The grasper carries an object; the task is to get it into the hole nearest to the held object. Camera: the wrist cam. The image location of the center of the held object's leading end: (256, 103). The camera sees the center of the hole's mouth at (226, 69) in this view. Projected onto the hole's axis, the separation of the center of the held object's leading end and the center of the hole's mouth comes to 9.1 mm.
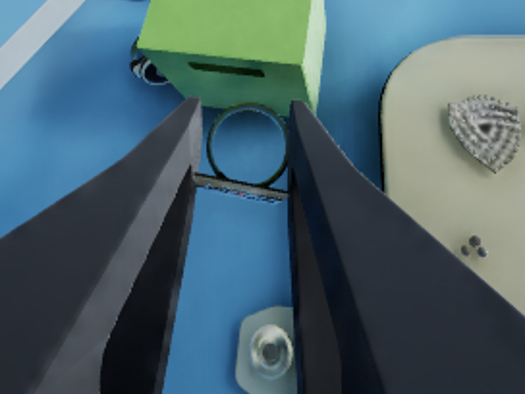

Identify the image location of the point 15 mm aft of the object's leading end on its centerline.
(244, 168)

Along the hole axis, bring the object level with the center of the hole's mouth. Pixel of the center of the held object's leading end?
(262, 68)

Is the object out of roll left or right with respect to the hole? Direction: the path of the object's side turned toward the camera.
Right

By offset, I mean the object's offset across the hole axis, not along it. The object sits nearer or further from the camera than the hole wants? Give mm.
Nearer, 6.4 mm.

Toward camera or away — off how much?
6.4 mm toward the camera.
